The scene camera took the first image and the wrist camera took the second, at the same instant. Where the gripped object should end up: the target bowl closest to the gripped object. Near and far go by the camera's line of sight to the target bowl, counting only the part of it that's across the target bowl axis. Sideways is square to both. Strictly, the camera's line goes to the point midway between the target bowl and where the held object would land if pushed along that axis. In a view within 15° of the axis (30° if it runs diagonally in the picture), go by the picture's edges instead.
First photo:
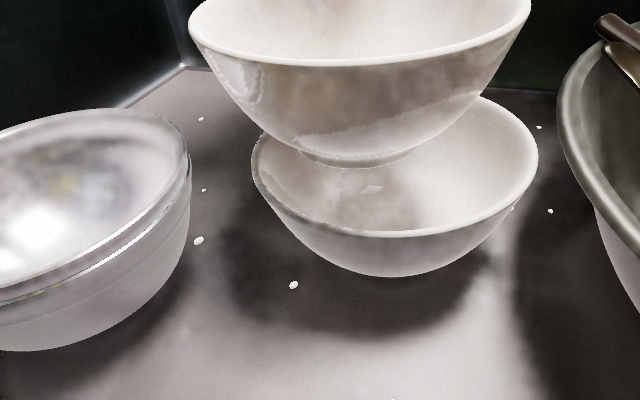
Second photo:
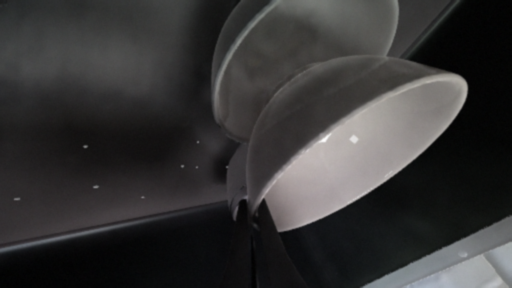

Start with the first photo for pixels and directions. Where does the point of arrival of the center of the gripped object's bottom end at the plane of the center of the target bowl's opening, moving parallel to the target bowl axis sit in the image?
[358, 140]
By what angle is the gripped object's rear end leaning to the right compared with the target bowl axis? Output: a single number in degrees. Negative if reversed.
2
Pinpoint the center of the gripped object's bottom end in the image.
[357, 134]
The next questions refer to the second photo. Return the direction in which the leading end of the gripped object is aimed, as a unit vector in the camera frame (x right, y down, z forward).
[-0.43, -0.74, 0.52]
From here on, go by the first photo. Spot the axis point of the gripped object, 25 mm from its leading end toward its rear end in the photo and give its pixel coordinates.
[356, 77]
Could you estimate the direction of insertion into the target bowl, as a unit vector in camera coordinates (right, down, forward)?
[0.10, 0.79, 0.61]
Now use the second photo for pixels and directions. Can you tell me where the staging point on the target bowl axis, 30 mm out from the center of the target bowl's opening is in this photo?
[339, 118]
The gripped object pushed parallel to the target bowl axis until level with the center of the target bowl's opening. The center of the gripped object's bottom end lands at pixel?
[298, 97]
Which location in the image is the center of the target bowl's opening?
[308, 80]
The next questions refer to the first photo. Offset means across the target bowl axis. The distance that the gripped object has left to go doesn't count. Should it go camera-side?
Yes.
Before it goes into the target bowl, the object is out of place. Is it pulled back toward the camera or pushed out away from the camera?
Pushed out
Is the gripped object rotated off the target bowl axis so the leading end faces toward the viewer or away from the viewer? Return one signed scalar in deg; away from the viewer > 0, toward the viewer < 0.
0
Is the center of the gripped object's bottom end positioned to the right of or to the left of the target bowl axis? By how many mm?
12.3 mm left
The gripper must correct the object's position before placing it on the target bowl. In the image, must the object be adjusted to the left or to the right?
To the right
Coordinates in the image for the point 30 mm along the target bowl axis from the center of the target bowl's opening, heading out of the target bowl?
[386, 72]
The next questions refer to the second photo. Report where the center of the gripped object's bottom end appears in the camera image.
[301, 100]
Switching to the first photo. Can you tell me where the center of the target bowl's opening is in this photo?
[387, 141]
